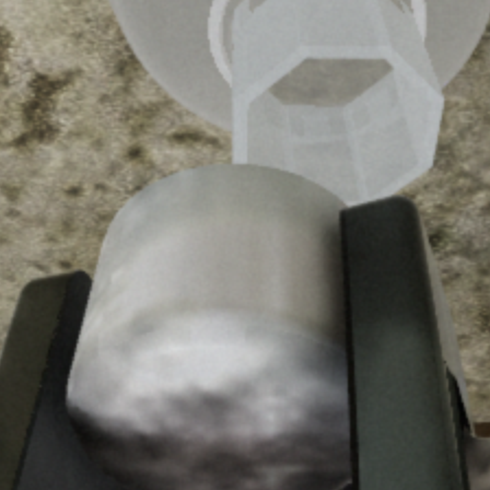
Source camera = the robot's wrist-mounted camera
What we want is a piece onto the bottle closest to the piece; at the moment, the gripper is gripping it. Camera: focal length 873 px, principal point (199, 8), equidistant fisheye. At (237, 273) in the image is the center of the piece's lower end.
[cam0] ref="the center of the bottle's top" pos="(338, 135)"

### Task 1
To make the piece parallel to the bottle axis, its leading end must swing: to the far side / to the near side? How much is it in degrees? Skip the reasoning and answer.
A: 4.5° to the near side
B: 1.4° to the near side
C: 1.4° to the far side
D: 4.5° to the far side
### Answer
A
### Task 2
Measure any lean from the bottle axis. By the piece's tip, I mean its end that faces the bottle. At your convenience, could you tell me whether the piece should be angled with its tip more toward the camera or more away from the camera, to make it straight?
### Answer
Toward
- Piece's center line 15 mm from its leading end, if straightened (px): (239, 389)
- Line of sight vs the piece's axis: 42.8°
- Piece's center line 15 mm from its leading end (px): (230, 382)
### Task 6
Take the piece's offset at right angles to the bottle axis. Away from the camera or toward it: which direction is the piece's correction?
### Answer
Toward the camera.
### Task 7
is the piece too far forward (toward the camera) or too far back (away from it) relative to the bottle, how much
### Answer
too far back, 10.2 mm
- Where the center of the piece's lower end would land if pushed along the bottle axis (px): (235, 217)
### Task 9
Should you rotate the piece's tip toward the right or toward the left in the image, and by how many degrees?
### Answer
Toward the left, 2.8°
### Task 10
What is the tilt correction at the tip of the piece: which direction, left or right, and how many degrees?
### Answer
Left, 2.8°
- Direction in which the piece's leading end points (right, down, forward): [0.07, -0.43, 0.90]
